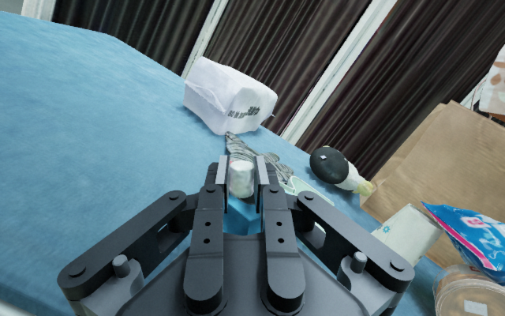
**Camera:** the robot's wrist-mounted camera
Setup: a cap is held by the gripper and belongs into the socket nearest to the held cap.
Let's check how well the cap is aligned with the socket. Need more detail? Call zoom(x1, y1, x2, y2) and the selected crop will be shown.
zoom(180, 140, 280, 240)
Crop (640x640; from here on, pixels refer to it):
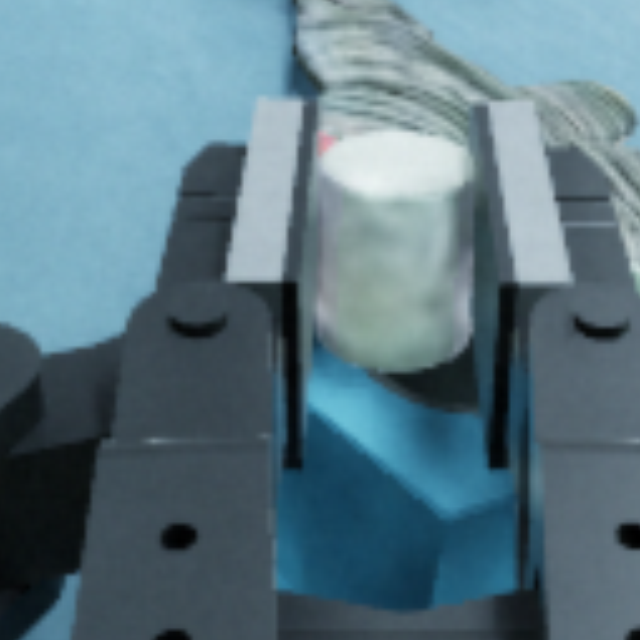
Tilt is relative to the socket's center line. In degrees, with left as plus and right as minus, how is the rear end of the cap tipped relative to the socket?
+8°
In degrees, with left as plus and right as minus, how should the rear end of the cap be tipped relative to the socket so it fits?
-8°
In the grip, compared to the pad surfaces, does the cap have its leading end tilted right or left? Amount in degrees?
0 deg
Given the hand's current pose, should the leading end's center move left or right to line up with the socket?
right
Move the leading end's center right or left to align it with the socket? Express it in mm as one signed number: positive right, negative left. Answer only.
7
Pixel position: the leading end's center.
(393, 335)
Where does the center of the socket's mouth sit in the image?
(455, 367)
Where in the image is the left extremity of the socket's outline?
(375, 352)
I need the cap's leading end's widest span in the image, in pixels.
155 px
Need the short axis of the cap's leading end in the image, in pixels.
77 px
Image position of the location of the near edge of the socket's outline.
(449, 403)
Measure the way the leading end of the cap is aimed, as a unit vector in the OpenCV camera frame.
[-0.04, 0.93, 0.36]
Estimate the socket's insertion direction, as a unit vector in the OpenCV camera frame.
[-0.18, 0.95, 0.27]
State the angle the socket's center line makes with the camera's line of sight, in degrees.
65 deg
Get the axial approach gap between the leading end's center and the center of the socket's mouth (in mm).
3 mm
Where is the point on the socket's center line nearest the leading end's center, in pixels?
(459, 345)
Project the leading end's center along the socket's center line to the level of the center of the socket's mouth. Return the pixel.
(389, 357)
